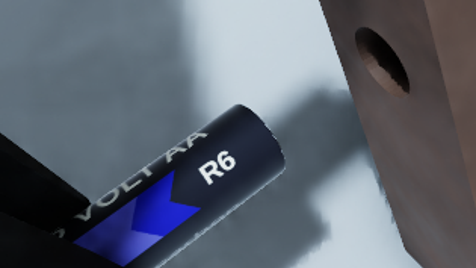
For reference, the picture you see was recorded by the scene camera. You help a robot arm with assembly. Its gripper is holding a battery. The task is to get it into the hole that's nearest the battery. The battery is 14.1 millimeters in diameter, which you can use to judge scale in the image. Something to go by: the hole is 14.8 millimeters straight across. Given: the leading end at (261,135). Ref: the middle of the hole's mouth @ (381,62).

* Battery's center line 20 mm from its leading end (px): (166,205)
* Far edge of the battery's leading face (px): (251,142)
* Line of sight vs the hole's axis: 68°
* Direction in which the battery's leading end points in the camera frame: [0.80, -0.51, 0.32]

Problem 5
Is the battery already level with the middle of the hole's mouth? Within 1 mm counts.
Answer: No
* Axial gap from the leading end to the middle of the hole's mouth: 25.7 mm
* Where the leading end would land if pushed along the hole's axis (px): (380,62)

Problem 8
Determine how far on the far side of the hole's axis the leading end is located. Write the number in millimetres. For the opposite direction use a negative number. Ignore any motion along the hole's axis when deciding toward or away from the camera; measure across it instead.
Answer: 0.3

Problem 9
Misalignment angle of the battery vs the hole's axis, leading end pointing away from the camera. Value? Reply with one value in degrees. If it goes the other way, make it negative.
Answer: 9

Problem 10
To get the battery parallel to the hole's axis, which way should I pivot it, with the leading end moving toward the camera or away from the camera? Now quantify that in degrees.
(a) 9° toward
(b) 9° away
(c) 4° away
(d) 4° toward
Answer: a

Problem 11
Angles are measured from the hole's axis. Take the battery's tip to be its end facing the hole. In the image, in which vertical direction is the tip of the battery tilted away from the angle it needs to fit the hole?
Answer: Up

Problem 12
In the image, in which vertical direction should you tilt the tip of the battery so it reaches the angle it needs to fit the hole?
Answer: Down
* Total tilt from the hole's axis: 10°
